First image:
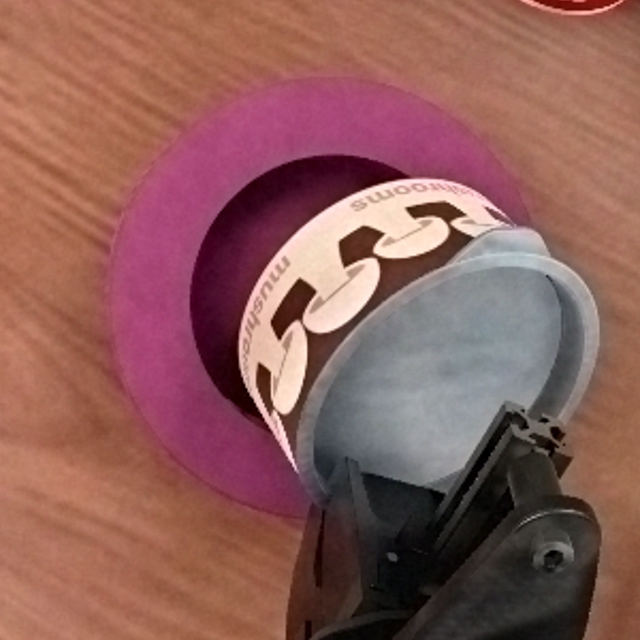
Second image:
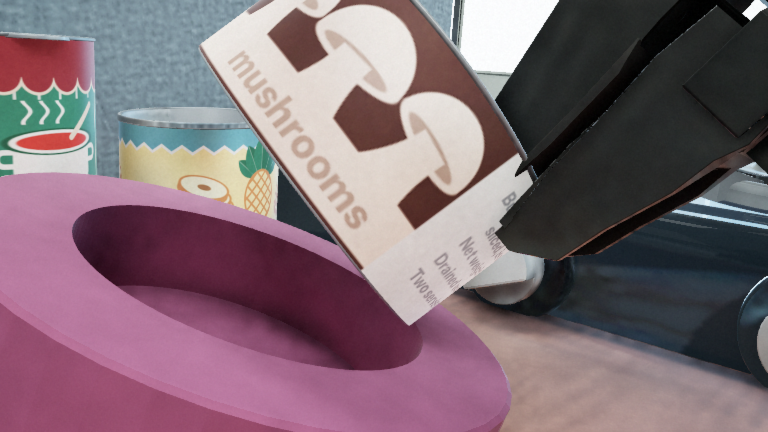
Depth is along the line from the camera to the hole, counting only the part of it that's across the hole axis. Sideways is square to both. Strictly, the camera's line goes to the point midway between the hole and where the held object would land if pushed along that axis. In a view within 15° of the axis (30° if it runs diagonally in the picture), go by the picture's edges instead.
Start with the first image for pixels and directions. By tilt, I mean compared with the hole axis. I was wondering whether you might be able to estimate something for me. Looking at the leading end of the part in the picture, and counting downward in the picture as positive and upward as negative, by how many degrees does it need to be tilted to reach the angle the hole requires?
+23°
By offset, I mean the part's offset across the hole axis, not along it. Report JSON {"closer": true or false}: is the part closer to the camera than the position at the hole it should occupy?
{"closer": false}
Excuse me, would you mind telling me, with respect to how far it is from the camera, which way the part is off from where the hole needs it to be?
Too far from the camera
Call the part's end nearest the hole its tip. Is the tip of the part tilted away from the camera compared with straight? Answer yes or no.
no
